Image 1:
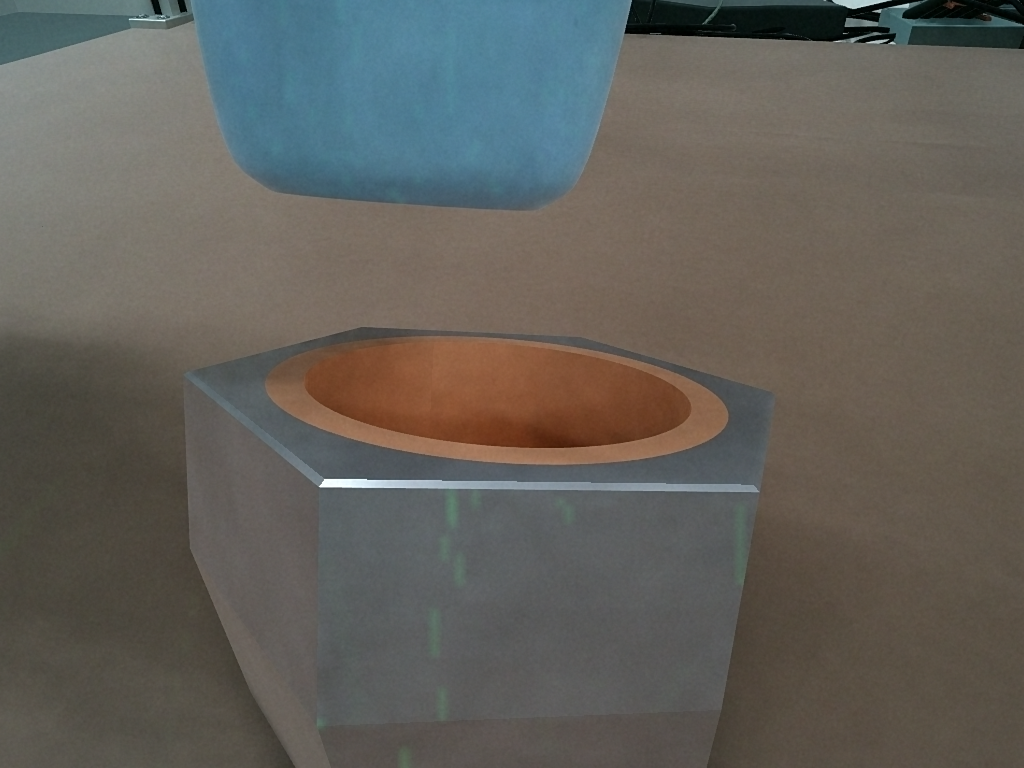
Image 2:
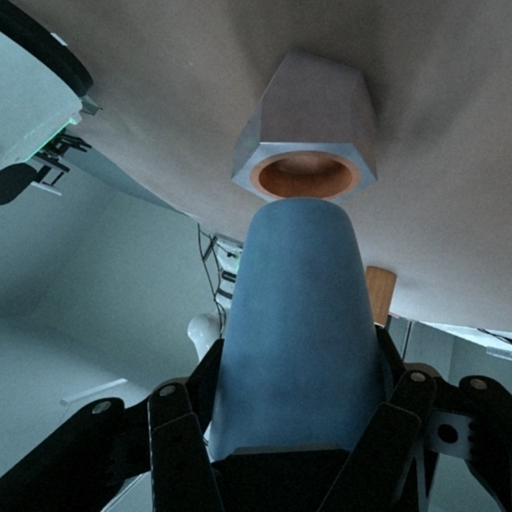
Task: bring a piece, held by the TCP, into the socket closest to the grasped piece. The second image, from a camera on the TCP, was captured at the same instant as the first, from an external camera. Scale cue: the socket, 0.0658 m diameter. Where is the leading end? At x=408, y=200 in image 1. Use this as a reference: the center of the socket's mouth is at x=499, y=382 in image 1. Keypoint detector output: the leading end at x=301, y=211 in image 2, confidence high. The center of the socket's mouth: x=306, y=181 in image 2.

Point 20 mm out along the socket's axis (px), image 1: x=508, y=267
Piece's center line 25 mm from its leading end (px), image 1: x=414, y=39
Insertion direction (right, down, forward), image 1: [-0.08, 0.96, 0.26]
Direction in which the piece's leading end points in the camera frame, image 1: [-0.07, 0.96, 0.26]
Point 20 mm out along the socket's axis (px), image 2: x=306, y=207
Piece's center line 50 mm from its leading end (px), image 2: x=301, y=299
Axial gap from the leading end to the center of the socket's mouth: 2.95 cm
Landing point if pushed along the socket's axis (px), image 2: x=301, y=169
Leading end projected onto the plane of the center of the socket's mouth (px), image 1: x=401, y=370
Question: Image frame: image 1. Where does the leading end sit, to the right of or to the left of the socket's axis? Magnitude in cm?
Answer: Left, 1.72 cm
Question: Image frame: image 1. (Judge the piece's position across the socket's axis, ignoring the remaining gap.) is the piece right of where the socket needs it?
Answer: no
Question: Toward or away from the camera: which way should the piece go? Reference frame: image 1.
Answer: Toward the camera
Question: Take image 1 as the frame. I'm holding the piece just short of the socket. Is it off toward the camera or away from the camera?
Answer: It's off away from the camera.
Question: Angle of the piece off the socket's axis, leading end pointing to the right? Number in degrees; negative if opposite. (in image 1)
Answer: 0
